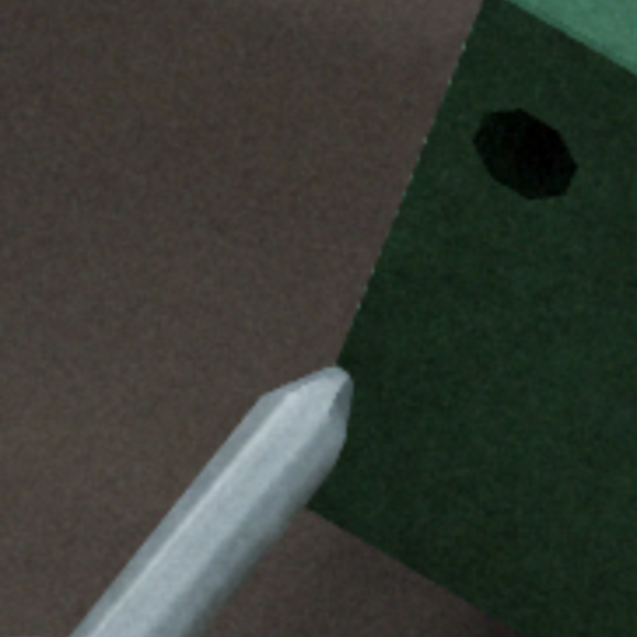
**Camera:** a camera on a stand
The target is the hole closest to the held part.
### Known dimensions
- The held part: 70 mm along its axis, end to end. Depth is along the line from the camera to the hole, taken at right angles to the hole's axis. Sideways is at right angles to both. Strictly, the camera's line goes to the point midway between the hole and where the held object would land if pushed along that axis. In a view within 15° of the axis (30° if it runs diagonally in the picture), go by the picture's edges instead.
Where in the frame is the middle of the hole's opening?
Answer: x=524, y=154
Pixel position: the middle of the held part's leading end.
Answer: x=339, y=378
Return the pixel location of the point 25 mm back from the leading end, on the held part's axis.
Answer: x=182, y=580
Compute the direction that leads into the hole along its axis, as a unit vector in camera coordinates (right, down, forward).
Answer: [0.38, -0.62, 0.69]
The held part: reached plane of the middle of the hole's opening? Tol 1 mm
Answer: No
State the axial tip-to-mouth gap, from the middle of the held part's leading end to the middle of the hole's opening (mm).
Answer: 32.2 mm
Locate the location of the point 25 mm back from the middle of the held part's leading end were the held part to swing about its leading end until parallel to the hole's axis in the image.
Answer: x=177, y=597
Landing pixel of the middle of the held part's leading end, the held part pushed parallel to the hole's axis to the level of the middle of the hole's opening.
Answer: x=524, y=128
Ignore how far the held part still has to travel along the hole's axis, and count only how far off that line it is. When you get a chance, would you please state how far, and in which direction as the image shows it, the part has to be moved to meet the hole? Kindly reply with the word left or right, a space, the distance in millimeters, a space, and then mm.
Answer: right 1.3 mm
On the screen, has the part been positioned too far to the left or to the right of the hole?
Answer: It has been positioned too far to the left.
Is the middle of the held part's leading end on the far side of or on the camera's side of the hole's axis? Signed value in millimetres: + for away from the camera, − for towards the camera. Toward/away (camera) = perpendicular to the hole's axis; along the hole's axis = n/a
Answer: -2.4
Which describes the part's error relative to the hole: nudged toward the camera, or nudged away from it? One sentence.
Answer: It's nudged toward the camera.
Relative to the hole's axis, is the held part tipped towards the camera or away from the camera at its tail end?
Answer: Towards
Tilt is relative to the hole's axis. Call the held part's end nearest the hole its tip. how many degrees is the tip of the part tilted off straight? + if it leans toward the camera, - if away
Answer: -4°
